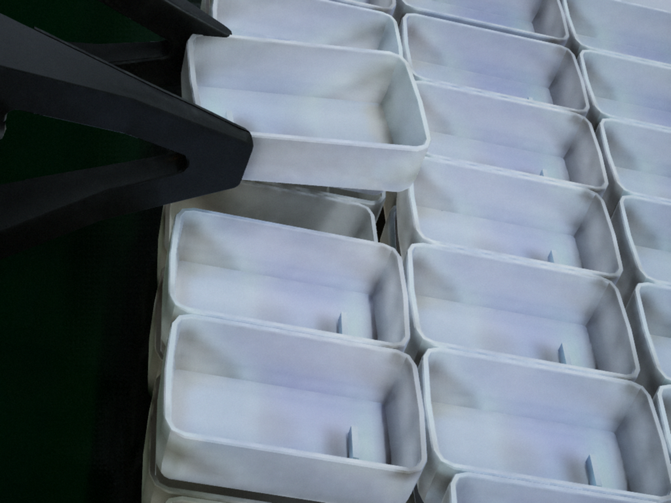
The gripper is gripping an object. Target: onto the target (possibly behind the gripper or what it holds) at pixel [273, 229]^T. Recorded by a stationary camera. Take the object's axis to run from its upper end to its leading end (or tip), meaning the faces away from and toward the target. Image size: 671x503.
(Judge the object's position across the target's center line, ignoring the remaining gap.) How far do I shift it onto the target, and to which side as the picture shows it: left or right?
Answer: 1.8 mm to the right
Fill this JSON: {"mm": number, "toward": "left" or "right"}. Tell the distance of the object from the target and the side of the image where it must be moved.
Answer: {"mm": 1.8, "toward": "right"}
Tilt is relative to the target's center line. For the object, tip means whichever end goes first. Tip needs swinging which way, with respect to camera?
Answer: Toward the camera.
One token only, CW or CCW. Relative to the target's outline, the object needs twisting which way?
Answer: CW
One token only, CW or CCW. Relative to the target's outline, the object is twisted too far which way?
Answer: CCW
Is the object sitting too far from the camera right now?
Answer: No
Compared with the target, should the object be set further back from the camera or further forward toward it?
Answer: Further back
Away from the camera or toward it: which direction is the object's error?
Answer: Toward the camera.
